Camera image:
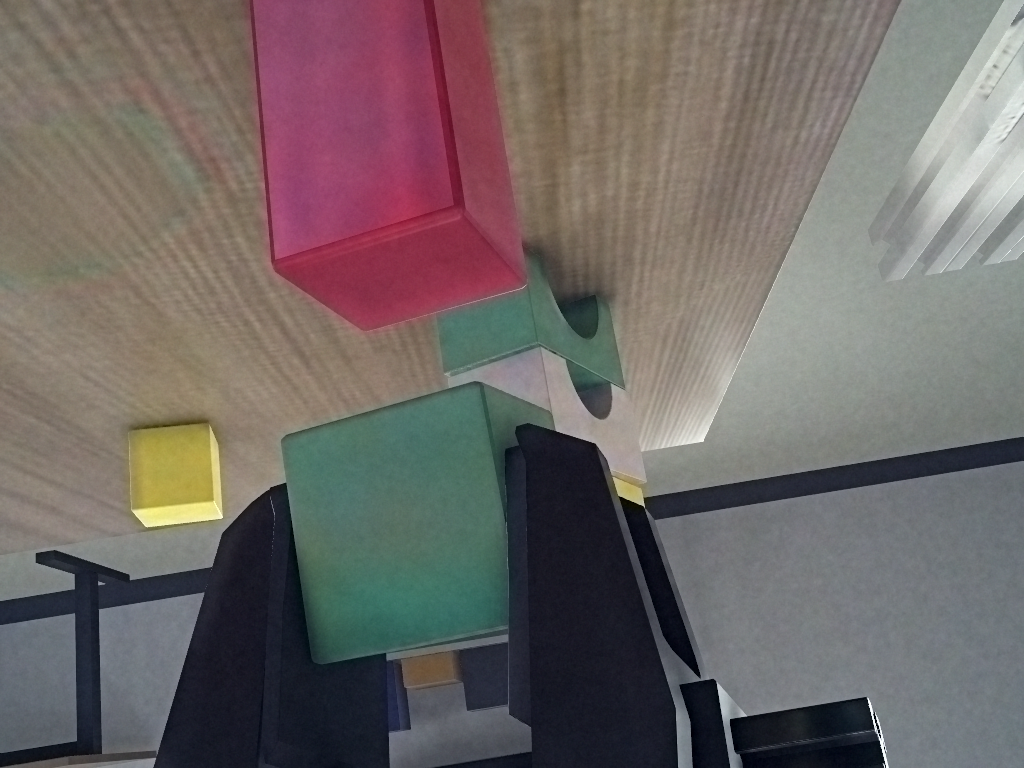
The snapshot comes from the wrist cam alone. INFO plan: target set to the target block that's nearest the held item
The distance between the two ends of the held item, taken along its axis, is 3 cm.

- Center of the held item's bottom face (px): [423, 421]
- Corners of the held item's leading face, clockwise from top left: [276, 435], [479, 377], [553, 409], [380, 455]
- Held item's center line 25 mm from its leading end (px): [455, 600]
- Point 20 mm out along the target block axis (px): [424, 410]
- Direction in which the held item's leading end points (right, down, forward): [-0.19, -0.95, 0.23]
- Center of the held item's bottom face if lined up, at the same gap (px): [426, 421]
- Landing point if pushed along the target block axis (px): [405, 281]
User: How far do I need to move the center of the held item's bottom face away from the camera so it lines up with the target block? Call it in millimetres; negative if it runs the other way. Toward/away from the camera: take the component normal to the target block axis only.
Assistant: 0
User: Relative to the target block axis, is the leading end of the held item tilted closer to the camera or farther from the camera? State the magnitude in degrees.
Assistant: Closer, 4.7 degrees
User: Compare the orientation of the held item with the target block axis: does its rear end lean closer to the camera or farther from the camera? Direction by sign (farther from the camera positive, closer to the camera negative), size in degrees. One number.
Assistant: 4.7
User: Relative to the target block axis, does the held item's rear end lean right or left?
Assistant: Right
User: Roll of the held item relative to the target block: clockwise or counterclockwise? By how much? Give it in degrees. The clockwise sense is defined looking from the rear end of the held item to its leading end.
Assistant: Counterclockwise, 2.7 degrees
